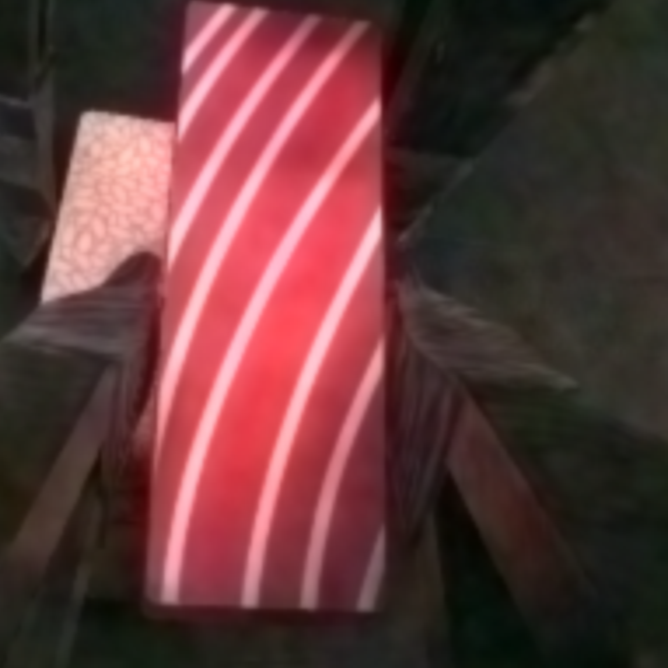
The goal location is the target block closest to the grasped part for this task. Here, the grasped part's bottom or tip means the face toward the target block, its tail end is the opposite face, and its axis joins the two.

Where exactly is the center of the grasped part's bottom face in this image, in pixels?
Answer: [266, 311]
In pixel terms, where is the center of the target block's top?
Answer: [181, 292]
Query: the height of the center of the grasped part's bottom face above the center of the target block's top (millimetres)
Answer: 13.2 mm
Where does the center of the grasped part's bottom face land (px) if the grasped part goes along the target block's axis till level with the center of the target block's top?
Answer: [246, 373]
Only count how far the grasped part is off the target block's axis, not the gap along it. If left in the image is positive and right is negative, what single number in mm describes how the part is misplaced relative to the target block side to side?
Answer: -10.8 mm
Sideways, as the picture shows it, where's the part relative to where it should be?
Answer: Too far right
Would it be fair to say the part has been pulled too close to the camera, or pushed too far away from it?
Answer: pulled
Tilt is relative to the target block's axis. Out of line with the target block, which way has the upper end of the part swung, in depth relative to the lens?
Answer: Toward the lens
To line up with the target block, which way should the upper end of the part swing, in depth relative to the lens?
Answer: Away from the lens
